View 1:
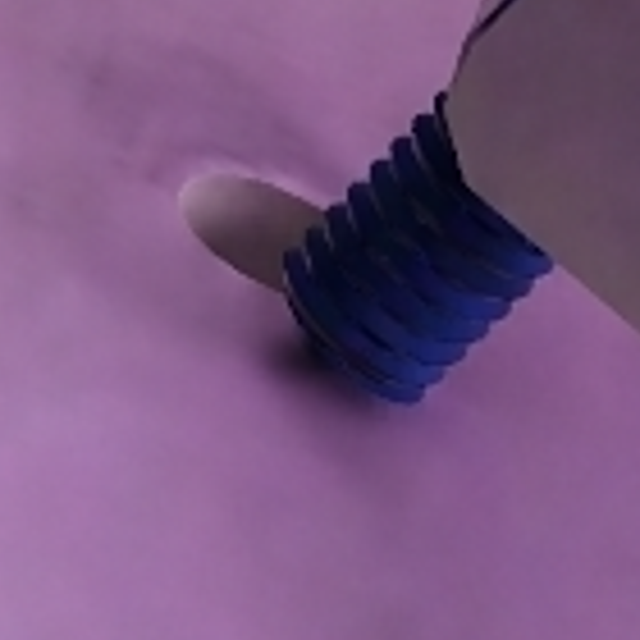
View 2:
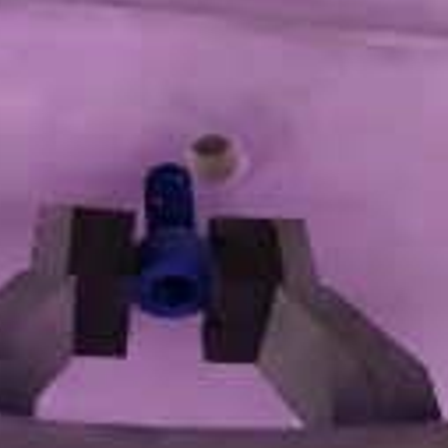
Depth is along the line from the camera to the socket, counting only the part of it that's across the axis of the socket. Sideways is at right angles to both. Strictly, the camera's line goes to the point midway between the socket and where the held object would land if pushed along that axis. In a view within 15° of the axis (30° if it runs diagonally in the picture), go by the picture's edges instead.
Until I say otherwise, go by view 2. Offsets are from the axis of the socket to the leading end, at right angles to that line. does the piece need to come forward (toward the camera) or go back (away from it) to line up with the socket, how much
forward, 3 mm
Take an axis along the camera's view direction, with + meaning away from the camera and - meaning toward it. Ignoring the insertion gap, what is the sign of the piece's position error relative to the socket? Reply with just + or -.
+
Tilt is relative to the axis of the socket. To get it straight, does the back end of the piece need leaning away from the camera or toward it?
Toward the camera
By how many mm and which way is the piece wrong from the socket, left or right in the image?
8 mm left
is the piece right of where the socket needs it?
no
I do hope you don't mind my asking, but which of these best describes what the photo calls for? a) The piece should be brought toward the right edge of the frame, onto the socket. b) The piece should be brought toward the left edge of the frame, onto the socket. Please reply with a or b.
a
